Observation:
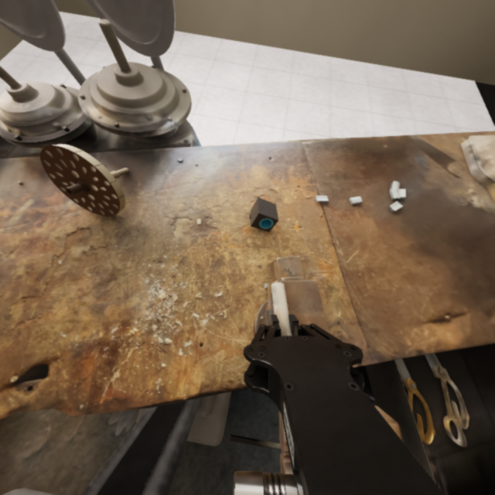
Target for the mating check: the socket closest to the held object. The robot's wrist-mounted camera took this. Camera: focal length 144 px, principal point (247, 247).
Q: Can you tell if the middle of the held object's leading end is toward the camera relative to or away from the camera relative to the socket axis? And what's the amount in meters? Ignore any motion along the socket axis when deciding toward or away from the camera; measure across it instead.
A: Hard to tell from this view: probably between 0.0050 m away and 0.0160 m away. I'd look again from closer, or from another side.

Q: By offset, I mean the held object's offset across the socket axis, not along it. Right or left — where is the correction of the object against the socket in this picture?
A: Left

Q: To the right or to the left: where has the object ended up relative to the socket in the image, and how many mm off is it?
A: To the right, 7.3 mm

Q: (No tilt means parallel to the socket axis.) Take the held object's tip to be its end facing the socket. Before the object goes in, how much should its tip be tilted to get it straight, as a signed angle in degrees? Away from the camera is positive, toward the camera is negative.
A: +4.9°

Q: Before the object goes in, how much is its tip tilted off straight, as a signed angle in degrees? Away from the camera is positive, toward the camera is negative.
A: -4.9°

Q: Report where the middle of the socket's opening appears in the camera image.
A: (266, 223)

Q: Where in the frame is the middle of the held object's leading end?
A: (277, 284)

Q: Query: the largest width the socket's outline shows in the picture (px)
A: 11 px

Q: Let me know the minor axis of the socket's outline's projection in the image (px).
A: 8 px

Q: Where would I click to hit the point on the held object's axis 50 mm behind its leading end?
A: (282, 323)

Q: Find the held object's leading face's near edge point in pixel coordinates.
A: (277, 282)

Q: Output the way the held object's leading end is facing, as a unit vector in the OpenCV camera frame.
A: [-0.01, -0.83, 0.55]

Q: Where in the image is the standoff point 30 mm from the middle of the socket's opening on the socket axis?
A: (267, 235)

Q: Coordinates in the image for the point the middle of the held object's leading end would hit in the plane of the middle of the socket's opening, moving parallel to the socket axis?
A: (270, 228)

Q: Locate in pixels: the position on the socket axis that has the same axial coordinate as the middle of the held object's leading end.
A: (271, 281)
